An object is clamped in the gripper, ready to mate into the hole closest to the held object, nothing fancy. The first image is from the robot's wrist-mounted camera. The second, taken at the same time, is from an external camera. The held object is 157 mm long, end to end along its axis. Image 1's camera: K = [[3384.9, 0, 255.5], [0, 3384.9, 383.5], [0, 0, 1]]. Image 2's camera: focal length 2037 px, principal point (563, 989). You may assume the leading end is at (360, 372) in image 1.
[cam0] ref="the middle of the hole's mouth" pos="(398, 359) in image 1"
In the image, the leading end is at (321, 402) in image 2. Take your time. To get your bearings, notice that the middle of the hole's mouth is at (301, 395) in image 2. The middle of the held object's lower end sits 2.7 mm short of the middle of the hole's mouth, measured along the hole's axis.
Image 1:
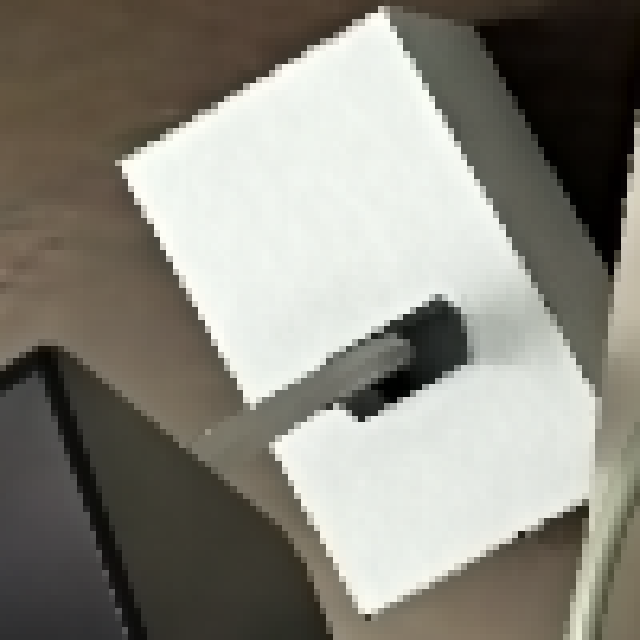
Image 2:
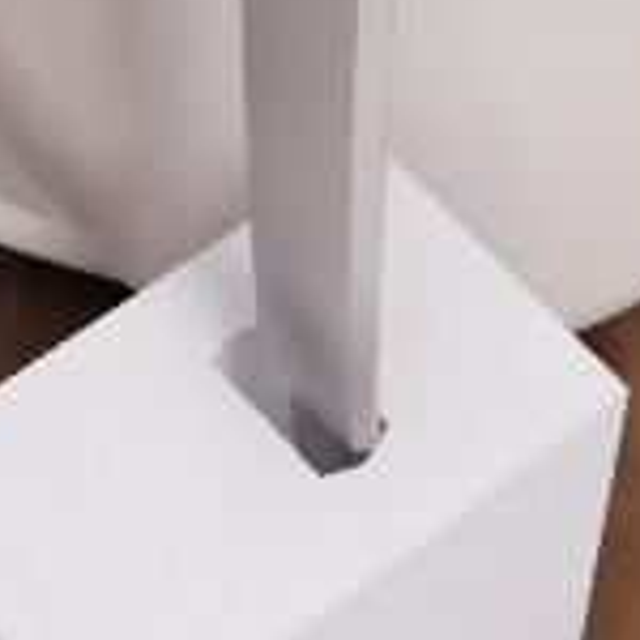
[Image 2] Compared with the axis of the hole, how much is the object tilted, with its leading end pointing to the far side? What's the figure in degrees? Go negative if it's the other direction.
-3

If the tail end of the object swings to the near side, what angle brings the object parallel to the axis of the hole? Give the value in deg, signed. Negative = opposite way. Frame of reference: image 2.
+3

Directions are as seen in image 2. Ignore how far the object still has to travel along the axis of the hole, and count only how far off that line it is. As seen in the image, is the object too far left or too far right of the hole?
Too far right

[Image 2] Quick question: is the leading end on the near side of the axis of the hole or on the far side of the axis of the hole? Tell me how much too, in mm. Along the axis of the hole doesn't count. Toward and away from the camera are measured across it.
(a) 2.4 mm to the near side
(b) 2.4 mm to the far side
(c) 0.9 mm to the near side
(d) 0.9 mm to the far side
a

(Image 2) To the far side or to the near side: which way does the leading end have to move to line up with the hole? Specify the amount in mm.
Far side, 2.4 mm

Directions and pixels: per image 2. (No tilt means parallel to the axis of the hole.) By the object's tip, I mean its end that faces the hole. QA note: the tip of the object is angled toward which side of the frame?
Left

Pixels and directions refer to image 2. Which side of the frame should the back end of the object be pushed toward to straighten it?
Left
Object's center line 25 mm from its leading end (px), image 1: (300, 409)
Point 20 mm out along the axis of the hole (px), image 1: (344, 373)
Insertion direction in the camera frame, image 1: [0.24, -0.06, 0.97]
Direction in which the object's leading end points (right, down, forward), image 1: [0.20, -0.11, 0.97]
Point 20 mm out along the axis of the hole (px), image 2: (287, 181)
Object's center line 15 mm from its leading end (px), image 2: (325, 235)
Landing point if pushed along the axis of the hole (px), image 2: (323, 427)
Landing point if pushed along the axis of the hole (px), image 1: (367, 370)

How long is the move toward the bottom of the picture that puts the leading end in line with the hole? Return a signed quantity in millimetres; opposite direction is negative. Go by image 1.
-0.9
